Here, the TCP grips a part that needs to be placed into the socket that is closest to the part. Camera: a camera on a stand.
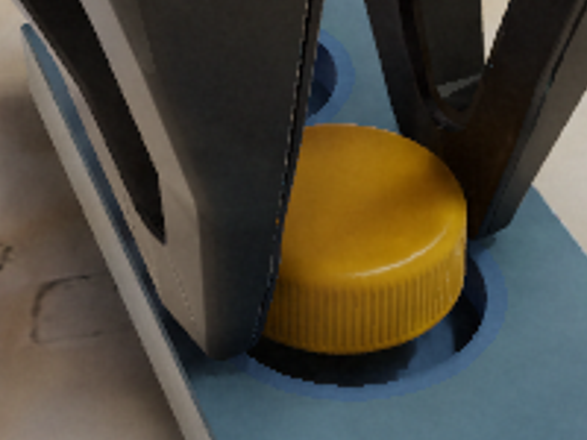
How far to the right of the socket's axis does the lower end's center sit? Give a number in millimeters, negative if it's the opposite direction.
-2

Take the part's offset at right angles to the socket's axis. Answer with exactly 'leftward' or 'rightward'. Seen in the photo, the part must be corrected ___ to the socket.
rightward

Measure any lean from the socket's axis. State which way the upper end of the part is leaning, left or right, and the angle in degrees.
Right, 3 degrees

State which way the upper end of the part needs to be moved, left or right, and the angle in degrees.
Left, 3 degrees

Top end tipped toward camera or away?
toward

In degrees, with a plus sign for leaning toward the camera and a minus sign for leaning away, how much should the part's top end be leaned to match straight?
-3°

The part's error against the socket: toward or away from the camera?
Away

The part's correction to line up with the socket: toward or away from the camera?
Toward
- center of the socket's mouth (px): [352, 294]
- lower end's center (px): [338, 266]
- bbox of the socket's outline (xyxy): [219, 212, 486, 385]
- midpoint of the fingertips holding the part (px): [339, 247]
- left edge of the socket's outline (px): [219, 297]
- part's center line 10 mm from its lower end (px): [341, 202]
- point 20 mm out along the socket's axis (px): [350, 157]
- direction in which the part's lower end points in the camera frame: [-0.03, 0.77, 0.63]
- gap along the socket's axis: 1 mm
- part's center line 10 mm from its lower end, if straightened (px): [337, 199]
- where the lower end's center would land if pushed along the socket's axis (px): [338, 274]
